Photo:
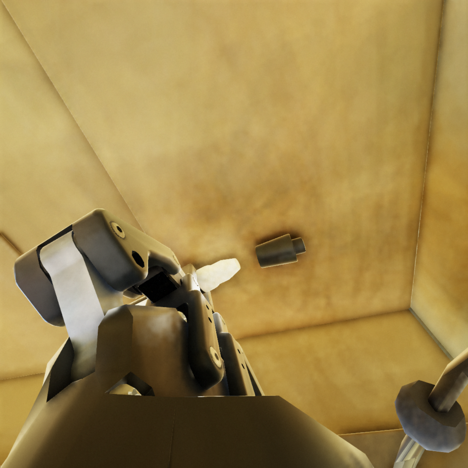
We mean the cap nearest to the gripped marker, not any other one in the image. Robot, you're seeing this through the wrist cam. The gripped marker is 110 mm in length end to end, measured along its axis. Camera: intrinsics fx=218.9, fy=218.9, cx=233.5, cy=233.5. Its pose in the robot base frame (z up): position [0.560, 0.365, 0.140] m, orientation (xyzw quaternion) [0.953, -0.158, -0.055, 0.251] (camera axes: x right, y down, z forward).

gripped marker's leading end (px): (237, 263)
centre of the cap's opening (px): (259, 257)
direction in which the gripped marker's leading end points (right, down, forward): [0.86, -0.46, -0.22]
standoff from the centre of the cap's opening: 15.0 mm
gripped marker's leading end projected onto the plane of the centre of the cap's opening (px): (258, 257)
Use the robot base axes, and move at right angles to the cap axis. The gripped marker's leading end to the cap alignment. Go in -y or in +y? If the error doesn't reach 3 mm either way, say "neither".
neither
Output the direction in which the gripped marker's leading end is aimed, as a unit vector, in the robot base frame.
[0.98, 0.19, -0.06]
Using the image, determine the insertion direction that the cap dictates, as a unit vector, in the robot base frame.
[1.00, 0.03, 0.01]
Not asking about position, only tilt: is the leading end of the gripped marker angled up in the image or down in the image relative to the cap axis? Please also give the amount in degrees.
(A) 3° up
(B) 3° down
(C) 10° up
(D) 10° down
C
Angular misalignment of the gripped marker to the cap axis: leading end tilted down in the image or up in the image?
up
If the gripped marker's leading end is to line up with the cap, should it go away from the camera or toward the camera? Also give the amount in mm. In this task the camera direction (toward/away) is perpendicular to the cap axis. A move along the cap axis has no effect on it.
Hard to tell from this view: probably between 1.0 mm toward and 21.0 mm away. I'd look again from closer, or from another side.
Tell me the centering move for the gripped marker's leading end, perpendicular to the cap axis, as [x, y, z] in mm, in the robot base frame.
[0.0, -1.1, -2.1]
